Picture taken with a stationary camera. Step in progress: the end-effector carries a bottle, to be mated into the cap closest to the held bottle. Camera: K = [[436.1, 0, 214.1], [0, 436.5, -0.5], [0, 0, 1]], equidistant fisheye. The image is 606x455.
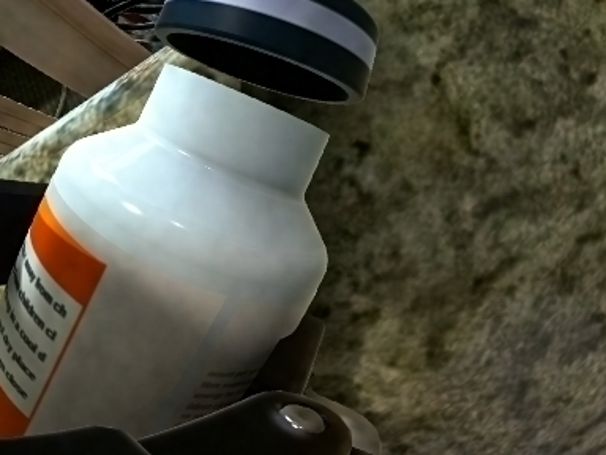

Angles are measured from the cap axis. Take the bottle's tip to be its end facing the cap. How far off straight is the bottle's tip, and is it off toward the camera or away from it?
2°, toward the camera
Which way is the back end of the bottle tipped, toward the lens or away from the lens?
Away from the lens
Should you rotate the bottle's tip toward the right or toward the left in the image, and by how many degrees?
Toward the left, 5°
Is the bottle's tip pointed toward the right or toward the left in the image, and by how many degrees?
Toward the right, 5°
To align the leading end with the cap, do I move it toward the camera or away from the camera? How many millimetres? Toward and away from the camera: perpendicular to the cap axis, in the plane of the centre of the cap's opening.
Away, 1.1 mm
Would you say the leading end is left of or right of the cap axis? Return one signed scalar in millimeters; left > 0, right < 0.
-0.2
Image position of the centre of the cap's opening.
(256, 71)
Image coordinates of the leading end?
(246, 101)
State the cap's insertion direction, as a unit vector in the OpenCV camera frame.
[0.34, -0.90, 0.28]
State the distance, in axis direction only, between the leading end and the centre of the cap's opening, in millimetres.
6.0 mm
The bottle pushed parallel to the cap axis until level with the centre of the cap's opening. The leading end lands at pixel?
(257, 70)
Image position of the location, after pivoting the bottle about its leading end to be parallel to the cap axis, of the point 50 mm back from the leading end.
(152, 346)
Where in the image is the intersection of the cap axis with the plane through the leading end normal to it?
(245, 102)
